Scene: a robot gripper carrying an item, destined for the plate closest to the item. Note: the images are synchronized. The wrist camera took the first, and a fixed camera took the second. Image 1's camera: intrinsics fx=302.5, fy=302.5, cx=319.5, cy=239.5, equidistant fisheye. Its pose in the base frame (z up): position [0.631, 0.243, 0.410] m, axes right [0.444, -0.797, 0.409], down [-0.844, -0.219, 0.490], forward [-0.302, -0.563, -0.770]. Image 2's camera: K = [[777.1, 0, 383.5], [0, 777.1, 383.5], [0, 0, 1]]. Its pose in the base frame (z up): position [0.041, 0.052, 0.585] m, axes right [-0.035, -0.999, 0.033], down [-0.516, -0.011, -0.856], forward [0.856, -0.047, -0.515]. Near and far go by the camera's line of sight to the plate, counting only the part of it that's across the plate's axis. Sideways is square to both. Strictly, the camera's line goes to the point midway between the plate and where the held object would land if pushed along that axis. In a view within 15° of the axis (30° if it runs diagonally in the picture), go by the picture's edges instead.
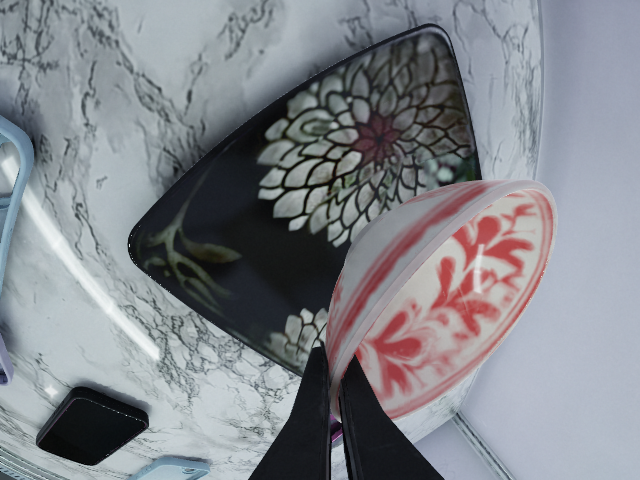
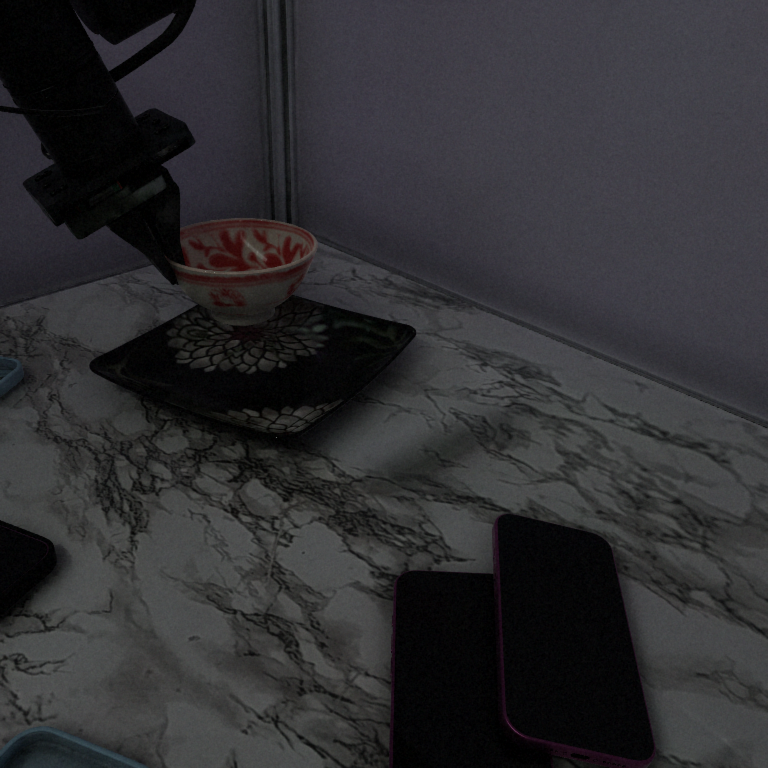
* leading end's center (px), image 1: (387, 254)
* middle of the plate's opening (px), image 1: (368, 242)
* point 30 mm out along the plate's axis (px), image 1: (398, 270)
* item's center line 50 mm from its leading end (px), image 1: (458, 319)
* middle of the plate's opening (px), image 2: (261, 349)
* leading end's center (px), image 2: (243, 312)
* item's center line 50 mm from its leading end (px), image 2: (239, 251)
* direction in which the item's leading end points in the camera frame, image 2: [-0.03, 0.86, 0.50]
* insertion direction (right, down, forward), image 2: [-0.03, 0.86, 0.52]
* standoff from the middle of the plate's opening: 29.2 mm
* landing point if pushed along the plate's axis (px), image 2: (245, 345)
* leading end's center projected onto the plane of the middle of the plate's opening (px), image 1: (357, 226)

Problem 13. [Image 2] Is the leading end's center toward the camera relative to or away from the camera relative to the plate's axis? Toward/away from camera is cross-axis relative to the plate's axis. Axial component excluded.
away

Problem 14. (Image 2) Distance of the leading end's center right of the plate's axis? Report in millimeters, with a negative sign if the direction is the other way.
-12.5

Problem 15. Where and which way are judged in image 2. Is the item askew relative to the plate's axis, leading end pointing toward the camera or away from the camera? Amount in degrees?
toward, 1°

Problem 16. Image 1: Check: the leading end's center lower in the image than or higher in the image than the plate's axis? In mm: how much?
higher, 2.3 mm

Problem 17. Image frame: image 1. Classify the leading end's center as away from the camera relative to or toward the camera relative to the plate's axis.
toward

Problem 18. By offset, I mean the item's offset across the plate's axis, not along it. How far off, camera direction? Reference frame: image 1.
15.1 mm too close to the camera.
